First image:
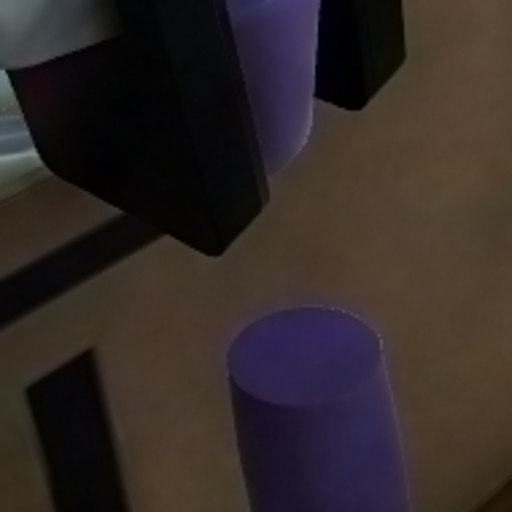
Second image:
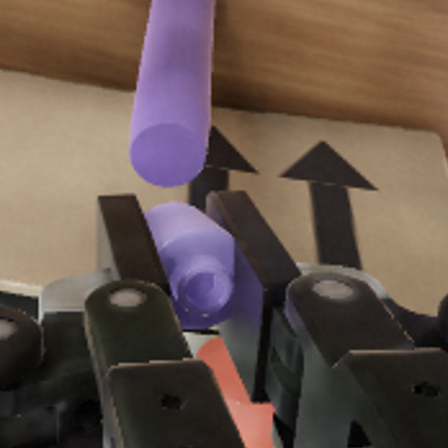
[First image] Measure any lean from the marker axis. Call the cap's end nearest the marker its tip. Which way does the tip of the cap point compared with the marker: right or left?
Left
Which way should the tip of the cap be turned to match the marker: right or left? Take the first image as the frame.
Right
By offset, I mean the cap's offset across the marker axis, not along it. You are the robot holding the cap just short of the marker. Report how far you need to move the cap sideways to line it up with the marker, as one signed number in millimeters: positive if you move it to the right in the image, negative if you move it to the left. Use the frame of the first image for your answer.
+3.9 mm
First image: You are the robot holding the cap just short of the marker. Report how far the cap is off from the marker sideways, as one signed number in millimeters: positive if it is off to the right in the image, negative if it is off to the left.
-3.9 mm
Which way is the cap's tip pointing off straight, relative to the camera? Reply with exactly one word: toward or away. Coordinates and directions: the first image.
away
